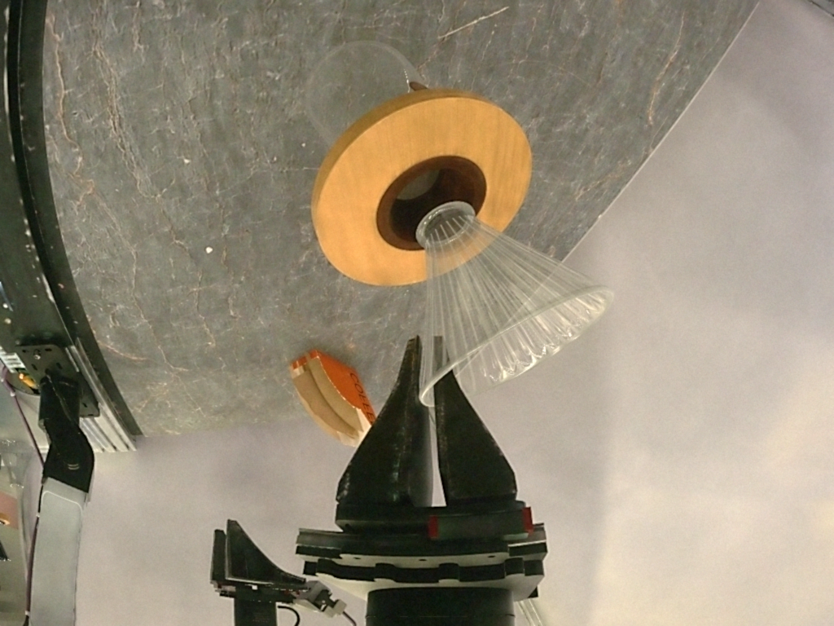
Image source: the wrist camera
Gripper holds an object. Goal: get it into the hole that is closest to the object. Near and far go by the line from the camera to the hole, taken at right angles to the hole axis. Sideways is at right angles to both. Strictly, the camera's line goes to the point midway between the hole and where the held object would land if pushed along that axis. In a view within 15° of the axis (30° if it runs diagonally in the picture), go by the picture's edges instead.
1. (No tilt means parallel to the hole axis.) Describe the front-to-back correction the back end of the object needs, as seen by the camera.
Leaning toward the camera
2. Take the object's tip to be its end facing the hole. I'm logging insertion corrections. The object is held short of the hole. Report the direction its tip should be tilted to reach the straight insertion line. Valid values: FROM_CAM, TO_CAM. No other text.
FROM_CAM
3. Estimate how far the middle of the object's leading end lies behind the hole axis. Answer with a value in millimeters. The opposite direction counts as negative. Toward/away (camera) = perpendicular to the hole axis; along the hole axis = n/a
10.9
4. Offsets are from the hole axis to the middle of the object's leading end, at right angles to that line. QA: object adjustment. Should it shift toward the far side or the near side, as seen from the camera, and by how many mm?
Near side, 10.9 mm
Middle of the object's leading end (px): x=445, y=224
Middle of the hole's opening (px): x=434, y=207
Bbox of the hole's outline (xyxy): [391, 169, 474, 241]
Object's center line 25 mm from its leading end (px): x=466, y=260
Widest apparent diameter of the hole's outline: 91 px
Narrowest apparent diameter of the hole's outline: 62 px
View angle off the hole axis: 47.3°
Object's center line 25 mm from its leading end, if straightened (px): x=466, y=257
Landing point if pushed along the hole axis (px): x=441, y=219
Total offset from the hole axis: 10.9 mm
